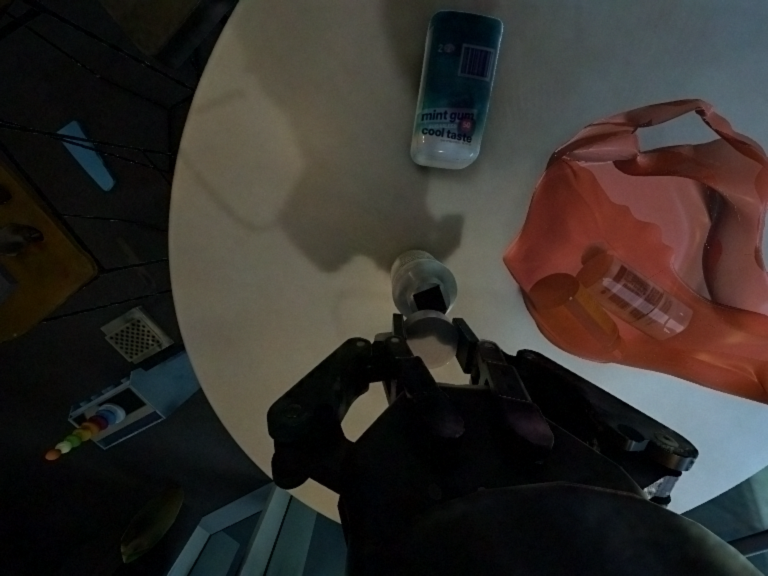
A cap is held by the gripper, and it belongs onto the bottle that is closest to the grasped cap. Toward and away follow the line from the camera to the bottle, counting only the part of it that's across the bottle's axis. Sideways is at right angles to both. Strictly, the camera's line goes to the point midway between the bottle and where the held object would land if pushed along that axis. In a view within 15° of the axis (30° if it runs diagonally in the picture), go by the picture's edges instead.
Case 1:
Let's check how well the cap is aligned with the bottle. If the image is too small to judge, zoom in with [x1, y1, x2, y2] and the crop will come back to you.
[360, 250, 510, 400]
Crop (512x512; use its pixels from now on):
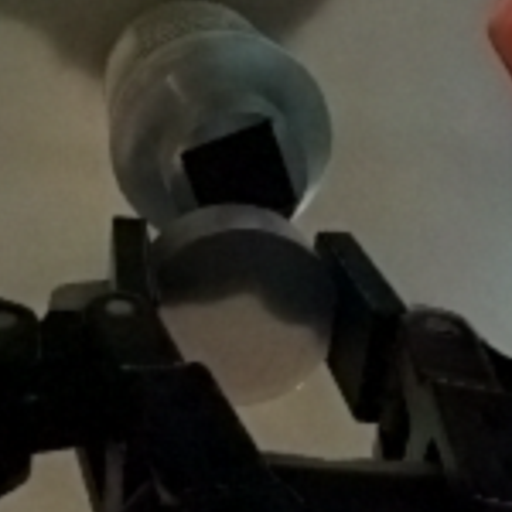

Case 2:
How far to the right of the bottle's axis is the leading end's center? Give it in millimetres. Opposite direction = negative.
-12

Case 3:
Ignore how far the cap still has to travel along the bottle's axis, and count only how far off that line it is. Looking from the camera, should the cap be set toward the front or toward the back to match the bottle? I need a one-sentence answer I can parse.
It should be set toward the front.
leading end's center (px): (228, 290)
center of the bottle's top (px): (238, 178)
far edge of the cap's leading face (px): (262, 364)
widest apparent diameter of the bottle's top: 141 px
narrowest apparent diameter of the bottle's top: 127 px
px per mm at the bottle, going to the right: 4.6
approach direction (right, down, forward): [0.00, -0.30, 0.96]
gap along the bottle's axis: 15 mm
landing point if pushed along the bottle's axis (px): (216, 258)
